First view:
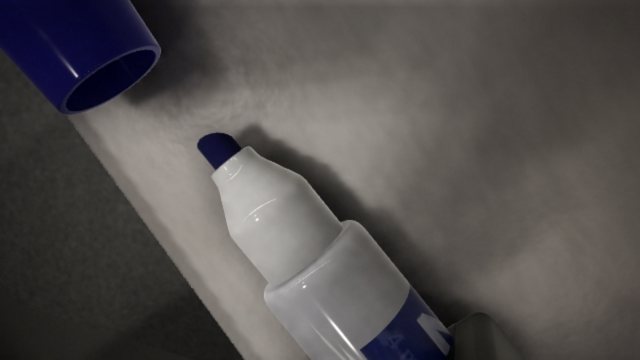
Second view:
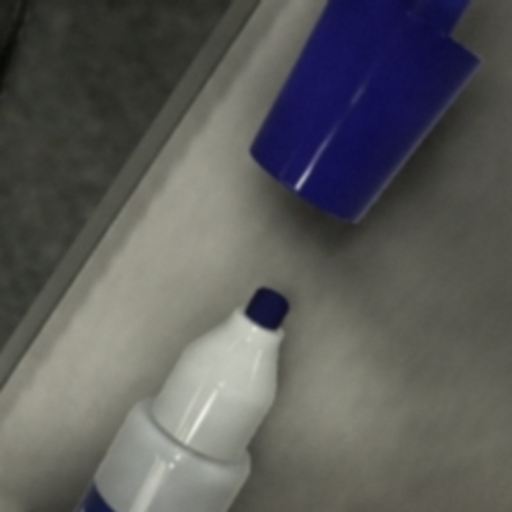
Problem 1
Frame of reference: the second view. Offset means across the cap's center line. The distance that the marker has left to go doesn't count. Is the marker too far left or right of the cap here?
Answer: right

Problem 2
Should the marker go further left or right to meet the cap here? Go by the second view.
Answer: left

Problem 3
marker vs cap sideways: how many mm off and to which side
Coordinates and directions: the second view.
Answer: 4.4 mm, right

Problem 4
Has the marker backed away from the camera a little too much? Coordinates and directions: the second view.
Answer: Yes

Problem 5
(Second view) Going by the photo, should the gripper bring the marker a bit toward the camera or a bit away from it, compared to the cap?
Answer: A bit toward the camera, 2.8 mm.

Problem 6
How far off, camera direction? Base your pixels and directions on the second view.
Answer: 2.8 mm too far from the camera.

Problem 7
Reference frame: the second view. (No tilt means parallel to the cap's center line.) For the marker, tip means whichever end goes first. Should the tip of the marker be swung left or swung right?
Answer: It should be swung right.

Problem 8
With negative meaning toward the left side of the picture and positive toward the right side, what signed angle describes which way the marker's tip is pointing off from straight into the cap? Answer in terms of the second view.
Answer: -3°
